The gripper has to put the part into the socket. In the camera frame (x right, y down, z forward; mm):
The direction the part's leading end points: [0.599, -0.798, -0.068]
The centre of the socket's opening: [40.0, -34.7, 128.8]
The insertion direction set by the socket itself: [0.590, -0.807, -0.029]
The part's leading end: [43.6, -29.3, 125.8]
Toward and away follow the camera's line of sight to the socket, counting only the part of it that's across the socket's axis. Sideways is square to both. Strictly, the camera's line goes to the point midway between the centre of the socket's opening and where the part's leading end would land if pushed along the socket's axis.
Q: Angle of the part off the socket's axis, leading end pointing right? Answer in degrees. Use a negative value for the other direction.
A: 1
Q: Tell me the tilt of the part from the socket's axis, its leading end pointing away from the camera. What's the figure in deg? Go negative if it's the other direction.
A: -2
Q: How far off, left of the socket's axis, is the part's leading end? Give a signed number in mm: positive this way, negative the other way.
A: -6.3
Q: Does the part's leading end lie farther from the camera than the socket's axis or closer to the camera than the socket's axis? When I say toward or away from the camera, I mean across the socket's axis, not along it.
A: closer
